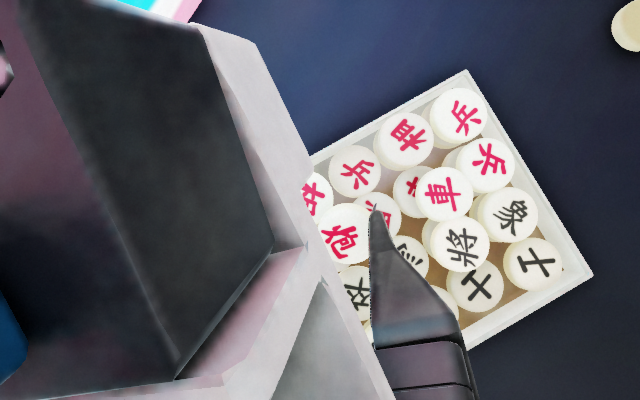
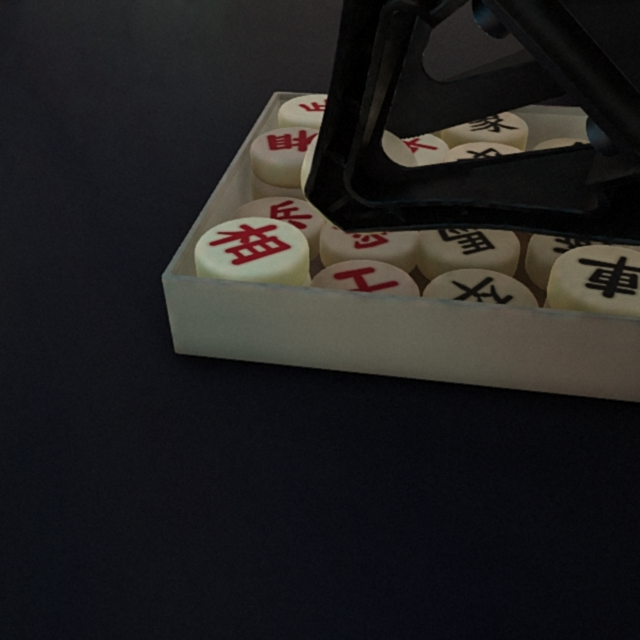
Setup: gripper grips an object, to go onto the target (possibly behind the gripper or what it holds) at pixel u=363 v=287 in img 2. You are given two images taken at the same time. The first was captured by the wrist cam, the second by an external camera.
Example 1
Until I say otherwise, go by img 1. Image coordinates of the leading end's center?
(348, 229)

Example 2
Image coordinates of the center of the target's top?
(331, 246)

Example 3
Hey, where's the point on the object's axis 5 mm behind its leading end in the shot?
(347, 234)

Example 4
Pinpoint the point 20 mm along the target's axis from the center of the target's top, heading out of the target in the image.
(332, 248)

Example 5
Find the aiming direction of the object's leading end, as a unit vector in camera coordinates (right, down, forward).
[0.17, -0.35, 0.92]

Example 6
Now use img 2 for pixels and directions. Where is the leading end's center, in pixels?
(355, 190)

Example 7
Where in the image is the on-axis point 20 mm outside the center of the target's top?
(366, 211)

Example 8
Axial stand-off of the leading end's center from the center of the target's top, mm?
19.4 mm

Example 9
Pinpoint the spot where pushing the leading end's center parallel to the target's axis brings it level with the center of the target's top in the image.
(353, 261)

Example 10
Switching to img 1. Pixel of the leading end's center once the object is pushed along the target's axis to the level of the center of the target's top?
(346, 229)

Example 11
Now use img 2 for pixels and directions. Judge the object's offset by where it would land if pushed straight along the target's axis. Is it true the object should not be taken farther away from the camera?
Yes

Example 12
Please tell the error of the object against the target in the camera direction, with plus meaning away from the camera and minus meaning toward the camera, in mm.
+10.8 mm

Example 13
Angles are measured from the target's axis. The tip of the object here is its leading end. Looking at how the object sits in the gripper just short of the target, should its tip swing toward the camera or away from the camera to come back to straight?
Its tip should swing 23° toward the camera.

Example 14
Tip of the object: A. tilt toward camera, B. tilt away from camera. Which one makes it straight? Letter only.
A

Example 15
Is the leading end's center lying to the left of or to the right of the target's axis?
Left

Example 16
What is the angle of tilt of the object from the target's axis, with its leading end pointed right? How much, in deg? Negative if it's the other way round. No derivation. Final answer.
-14

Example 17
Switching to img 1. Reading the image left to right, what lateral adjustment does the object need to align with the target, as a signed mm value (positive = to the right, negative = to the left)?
-7.4 mm

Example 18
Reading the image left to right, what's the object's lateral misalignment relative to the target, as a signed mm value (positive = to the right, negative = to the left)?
+7.4 mm
